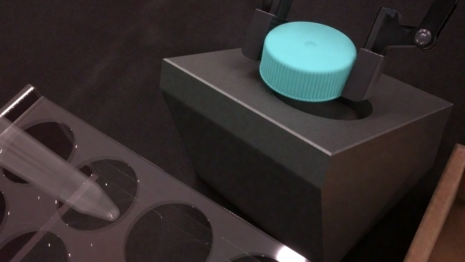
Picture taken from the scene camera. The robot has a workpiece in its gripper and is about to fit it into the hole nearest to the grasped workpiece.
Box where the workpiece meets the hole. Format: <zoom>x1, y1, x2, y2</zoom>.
<zoom>200, 0, 430, 230</zoom>
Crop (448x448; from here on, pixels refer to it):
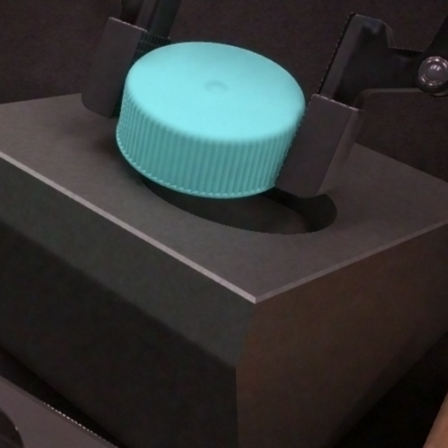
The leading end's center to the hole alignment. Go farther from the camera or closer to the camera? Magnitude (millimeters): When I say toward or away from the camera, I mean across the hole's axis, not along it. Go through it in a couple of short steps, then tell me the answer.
Leading end at (205, 142), hole at (236, 187)
Gap along the axis ≈ 7.0 mm
Pushed straight in, it lands at (196, 174)
Its miss has a component of 2.4 px farther from the camera
Scale that way ≈ 1.78 px/mm
Offset = 2.4 / 1.78 = 1.3 mm
Answer: closer, 1.3 mm
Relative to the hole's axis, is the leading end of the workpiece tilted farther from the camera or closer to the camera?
farther
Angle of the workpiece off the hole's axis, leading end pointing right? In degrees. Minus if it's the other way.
2
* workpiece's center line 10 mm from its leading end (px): (213, 99)
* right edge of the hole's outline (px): (337, 212)
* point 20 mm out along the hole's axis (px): (262, 90)
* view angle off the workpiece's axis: 55 degrees
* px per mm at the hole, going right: 5.1
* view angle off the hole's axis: 69 degrees
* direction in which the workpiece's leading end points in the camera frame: [-0.07, 0.74, 0.67]
